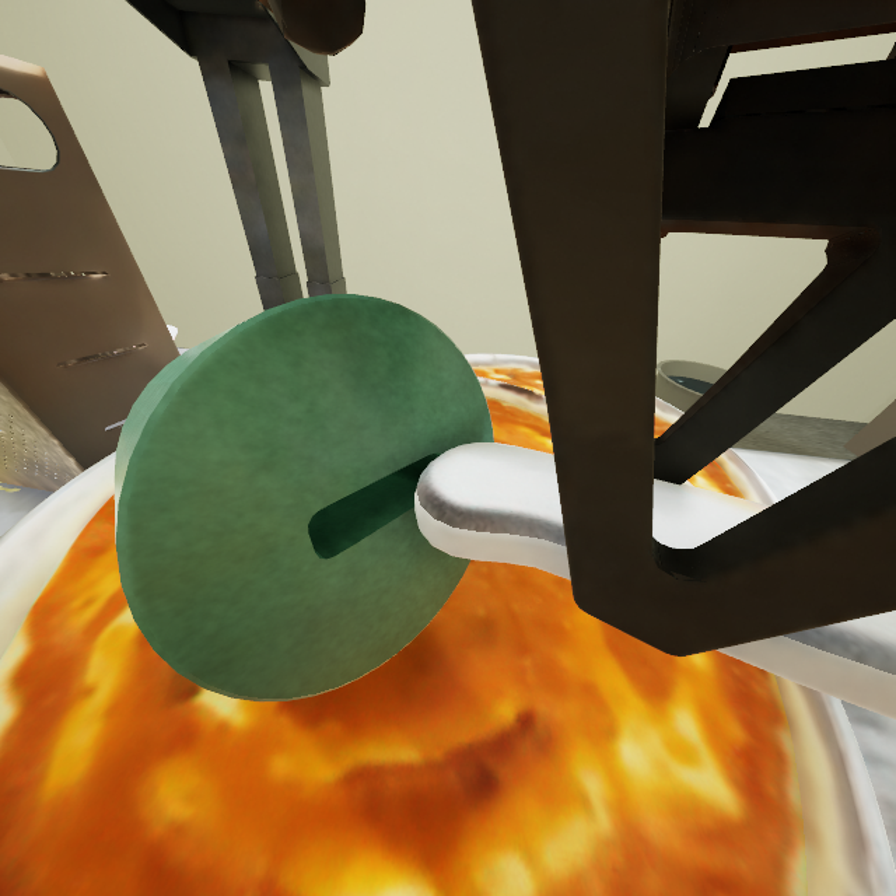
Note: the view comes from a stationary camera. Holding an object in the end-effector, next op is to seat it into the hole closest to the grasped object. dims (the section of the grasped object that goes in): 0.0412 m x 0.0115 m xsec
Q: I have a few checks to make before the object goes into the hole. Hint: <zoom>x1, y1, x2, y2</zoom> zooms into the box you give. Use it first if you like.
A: <zoom>230, 300, 560, 630</zoom>
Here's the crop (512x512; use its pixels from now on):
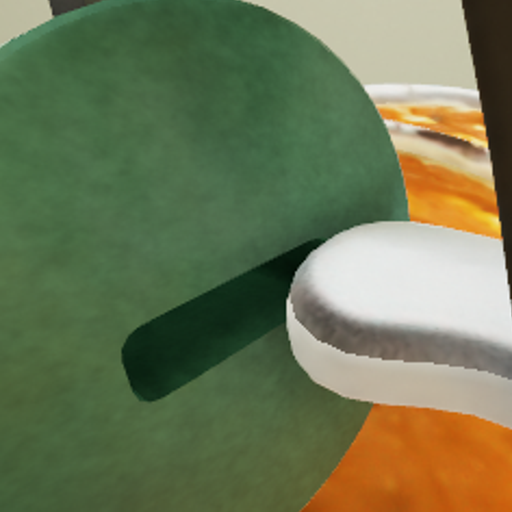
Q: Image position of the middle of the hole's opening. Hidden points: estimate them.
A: (249, 307)
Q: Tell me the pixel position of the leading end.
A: (314, 266)
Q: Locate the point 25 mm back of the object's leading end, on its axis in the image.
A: (448, 312)
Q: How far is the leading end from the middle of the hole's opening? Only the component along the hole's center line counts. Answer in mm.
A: 2.7 mm
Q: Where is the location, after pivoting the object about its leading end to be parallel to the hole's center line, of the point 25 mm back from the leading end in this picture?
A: (435, 298)
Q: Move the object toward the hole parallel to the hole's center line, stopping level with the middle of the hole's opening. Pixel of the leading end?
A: (304, 263)
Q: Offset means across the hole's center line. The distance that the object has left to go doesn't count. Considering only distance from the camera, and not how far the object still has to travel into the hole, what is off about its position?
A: It is too far from the camera
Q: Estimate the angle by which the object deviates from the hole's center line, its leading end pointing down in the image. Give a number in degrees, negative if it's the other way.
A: -2
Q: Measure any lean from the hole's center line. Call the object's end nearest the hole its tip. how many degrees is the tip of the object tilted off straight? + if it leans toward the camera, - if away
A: +16°
